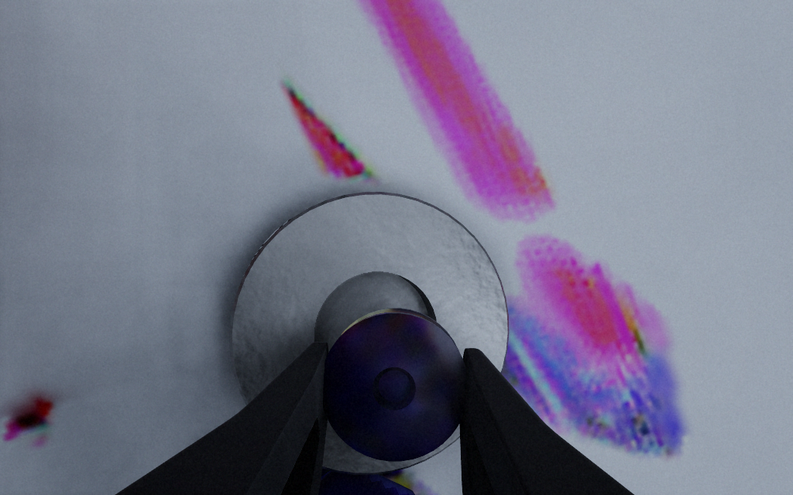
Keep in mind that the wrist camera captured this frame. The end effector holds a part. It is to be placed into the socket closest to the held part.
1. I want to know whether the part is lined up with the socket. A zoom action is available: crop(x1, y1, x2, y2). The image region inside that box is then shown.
crop(170, 155, 510, 495)
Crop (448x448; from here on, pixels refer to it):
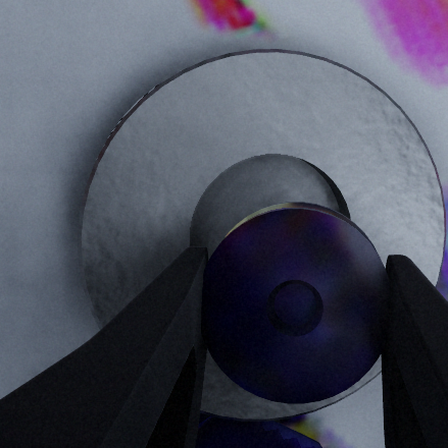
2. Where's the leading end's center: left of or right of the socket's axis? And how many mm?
right, 1.3 mm
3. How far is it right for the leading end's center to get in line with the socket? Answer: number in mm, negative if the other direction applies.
-1.3
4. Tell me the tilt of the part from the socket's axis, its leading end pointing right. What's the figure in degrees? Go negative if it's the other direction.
14
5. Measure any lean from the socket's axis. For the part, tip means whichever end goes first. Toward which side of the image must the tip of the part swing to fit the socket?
Left
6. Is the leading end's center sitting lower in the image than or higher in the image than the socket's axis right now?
lower
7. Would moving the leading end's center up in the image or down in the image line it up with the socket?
up
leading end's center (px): (296, 289)
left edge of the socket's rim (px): (189, 239)
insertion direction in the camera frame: [-0.22, -0.02, 0.98]
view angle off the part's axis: 13°
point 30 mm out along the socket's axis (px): (315, 274)
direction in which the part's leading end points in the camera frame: [0.02, 0.00, 1.00]
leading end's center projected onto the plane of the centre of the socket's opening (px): (280, 272)
